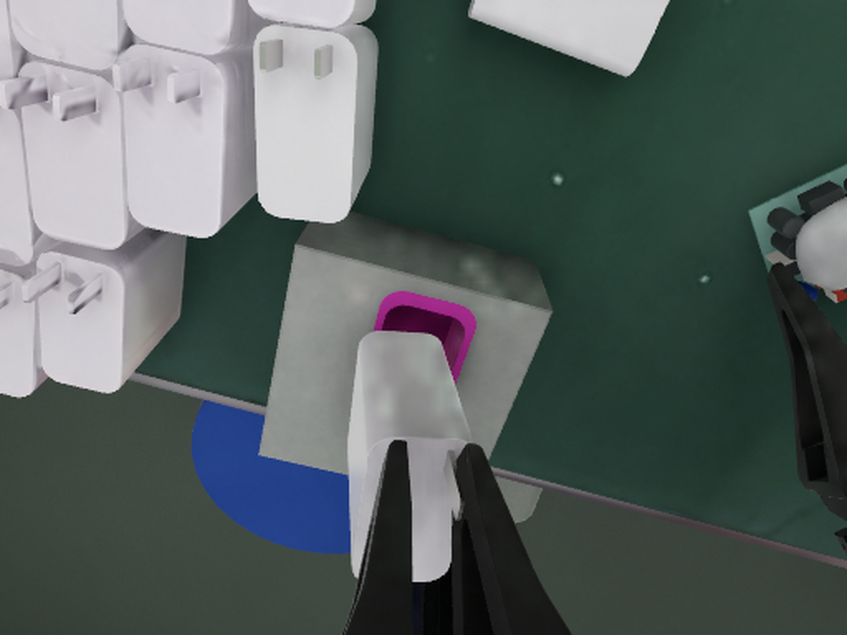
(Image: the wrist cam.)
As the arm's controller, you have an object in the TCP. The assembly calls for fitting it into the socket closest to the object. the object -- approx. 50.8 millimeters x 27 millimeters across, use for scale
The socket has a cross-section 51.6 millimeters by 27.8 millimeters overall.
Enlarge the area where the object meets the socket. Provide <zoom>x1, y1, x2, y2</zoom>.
<zoom>220, 260, 590, 630</zoom>
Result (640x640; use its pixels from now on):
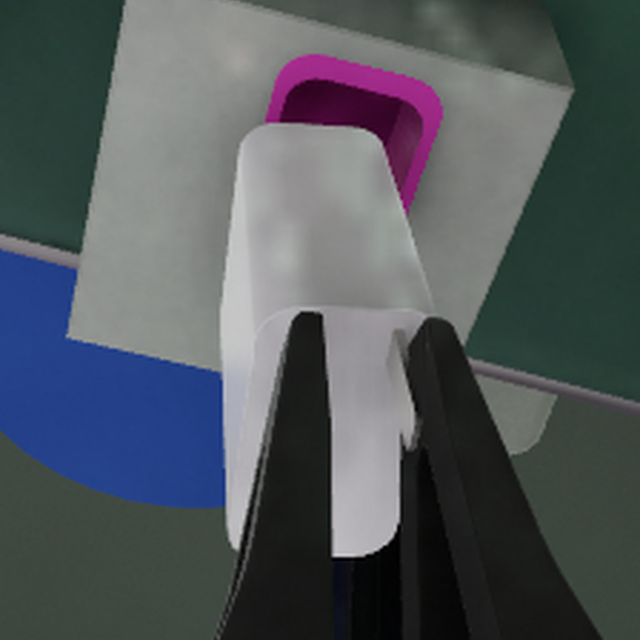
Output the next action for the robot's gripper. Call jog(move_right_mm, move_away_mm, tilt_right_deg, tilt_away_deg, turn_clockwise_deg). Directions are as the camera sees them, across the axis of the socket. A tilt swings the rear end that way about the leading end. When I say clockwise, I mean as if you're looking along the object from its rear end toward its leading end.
jog(4.8, -1.0, -10, 1, 6)
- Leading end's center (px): x=299, y=238
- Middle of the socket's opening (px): x=329, y=196
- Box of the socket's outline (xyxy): [236, 70, 432, 305]
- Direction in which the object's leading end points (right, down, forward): [-0.14, -0.47, 0.87]
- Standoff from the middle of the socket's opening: 14 mm
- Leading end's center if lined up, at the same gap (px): x=325, y=237
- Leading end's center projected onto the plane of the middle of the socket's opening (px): x=305, y=197
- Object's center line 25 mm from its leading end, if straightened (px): x=288, y=327
